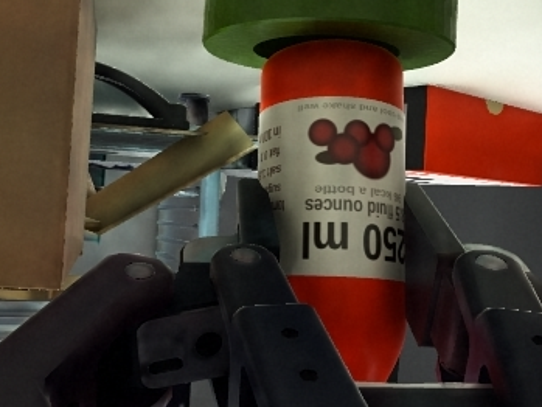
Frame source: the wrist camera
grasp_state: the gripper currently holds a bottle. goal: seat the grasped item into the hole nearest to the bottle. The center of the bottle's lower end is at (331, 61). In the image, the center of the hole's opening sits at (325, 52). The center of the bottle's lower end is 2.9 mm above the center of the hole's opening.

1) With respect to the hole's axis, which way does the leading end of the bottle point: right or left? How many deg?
2° left

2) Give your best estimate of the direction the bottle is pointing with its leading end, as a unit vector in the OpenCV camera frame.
[0.04, -0.98, 0.20]

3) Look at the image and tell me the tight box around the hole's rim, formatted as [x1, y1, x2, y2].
[253, 34, 399, 66]

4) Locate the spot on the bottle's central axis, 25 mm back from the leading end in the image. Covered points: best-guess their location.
(330, 161)

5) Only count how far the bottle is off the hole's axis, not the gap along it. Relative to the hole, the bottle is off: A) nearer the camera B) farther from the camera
A

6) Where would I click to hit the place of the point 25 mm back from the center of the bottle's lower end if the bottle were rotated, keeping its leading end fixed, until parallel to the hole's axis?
(325, 164)

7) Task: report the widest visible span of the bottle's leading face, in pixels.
133

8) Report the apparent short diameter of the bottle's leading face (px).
48

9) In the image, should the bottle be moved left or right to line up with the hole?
Left

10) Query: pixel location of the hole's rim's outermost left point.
(253, 50)

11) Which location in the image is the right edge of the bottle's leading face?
(398, 60)

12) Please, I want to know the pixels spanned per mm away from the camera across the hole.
0.9

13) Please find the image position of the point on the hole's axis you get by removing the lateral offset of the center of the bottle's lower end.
(324, 64)

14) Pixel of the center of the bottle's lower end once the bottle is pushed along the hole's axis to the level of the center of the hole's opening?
(331, 49)

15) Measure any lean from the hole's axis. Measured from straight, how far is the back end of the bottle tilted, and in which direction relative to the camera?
10°, toward the camera

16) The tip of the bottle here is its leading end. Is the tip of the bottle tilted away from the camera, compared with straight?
Yes
